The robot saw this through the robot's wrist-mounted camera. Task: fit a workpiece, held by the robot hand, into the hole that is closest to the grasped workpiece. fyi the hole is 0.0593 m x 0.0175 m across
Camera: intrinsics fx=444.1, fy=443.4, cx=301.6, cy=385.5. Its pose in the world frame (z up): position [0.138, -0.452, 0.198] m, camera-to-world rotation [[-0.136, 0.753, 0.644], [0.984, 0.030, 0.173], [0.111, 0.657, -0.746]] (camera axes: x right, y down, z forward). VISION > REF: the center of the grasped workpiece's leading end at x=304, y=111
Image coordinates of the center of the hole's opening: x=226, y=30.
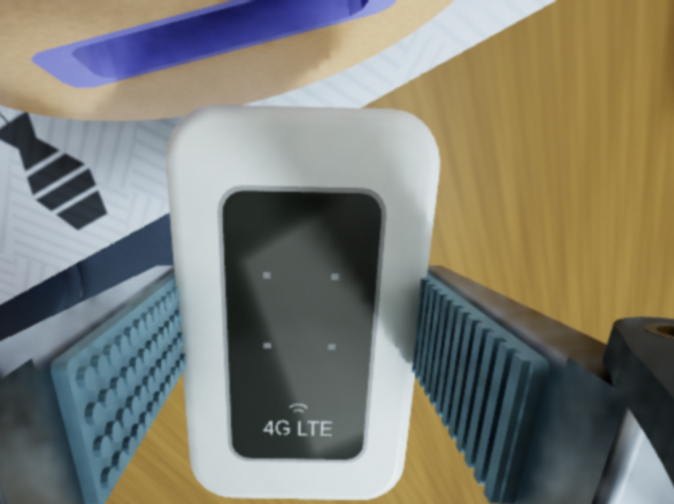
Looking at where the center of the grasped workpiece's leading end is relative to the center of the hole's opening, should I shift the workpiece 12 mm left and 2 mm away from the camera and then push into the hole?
No. Tilt the workpiece's rear end 14° right, pivoting on its leading end. Then make that move, and guide it straight in.
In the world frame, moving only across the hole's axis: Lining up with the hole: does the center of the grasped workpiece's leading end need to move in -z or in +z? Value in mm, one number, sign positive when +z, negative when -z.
-2
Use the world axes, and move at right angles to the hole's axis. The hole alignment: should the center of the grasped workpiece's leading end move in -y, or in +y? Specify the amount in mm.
11 mm -y
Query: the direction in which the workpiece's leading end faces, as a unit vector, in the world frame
[-0.94, -0.07, -0.34]
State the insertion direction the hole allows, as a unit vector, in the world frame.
[-0.87, -0.30, -0.39]
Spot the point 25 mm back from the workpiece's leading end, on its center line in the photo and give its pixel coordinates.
x=301, y=237
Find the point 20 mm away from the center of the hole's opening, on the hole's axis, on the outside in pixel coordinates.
x=252, y=139
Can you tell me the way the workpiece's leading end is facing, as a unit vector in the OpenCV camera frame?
[0.02, -0.93, -0.36]
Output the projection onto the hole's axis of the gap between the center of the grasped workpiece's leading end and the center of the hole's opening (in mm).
18
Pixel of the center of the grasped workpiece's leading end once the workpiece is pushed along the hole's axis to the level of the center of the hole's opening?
x=284, y=10
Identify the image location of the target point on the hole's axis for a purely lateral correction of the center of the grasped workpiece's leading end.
x=249, y=127
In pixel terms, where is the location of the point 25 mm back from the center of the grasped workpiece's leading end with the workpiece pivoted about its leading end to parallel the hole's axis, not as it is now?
x=328, y=234
